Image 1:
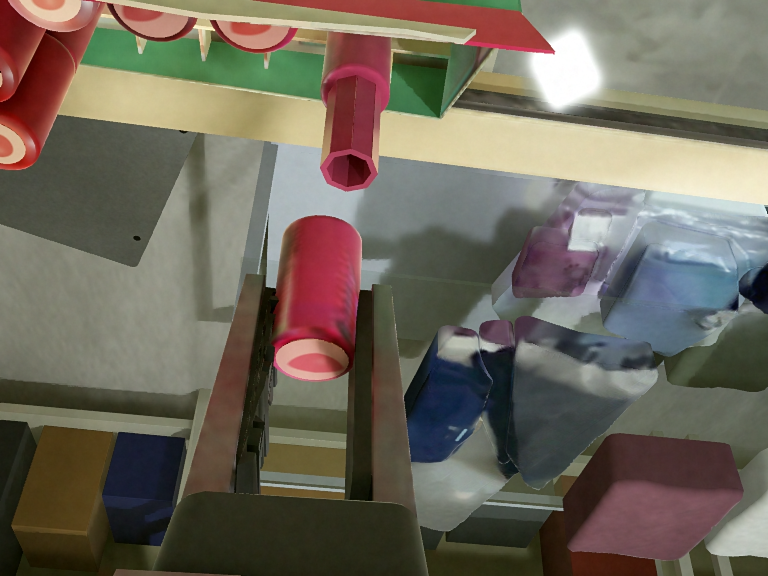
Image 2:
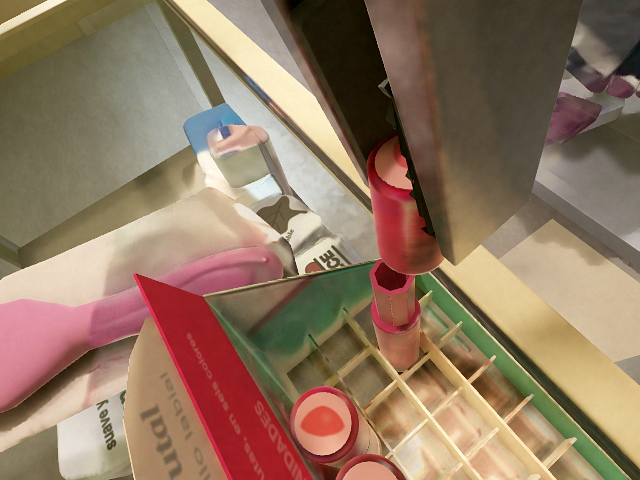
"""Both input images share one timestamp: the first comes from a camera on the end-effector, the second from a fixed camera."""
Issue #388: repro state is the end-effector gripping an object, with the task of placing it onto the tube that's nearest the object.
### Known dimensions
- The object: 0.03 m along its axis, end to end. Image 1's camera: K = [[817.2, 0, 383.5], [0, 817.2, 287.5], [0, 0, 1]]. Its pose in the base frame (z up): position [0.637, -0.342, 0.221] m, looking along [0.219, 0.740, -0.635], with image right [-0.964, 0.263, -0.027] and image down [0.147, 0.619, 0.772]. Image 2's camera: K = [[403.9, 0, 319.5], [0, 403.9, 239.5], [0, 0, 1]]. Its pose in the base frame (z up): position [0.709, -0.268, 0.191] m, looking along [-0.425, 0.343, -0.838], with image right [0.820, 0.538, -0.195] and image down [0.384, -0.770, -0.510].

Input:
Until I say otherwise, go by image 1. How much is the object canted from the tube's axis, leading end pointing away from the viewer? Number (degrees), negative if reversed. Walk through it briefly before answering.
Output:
Leading end at [322, 241]
30 mm back along its center line: [312, 359]
If it were straight, that would be at [310, 358]
The difference has a component of 1.3 px away from the viewer
At about 2.98 px/mm, that's 1.3 / 2.98 = 0.4 mm
Its back end leans asin(0.4 / 30) = 1° that way, so its leading end points toward the viewer
So: -1

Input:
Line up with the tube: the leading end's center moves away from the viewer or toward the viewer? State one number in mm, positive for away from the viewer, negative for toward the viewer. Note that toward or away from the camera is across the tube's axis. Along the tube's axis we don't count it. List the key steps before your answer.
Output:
Image 1: leading end at [322, 241], tube at [349, 170]
Image 2: leading end at [412, 244], tube at [391, 274]
Let g be the gap along the axis, d the offset away from image 1's camera, and s the offset to the right in image 1
s ≈ -4.4 mm
In image 1 it looks 15.2 mm out along the axis: 0.68 g + 0.74 d + 0.01 s = 15.2
In image 2 it looks 5.8 mm across the axis (right is positive): 0.82 d - 0.57 s = 5.8
Solving: g = 18.0 mm, d = 4.0 mm
So: -4.0

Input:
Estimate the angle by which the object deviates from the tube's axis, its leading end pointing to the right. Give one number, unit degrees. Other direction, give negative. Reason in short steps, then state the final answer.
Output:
Leading end at [322, 241]
30 mm back along its center line: [312, 359]
If it were straight, that would be at [310, 358]
The difference has a component of 2.0 px to the right
At about 5.3 px/mm, that's 2.0 / 5.3 = 0.4 mm
Its back end leans asin(0.4 / 30) = 1° that way, so its leading end points to the left
So: -1
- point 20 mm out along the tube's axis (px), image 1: [343, 236]
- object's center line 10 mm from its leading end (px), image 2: [412, 221]
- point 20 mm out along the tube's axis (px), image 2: [387, 239]
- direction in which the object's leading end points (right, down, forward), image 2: [0.19, 0.53, 0.83]
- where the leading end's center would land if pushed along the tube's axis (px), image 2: [412, 277]
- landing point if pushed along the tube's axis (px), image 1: [328, 181]
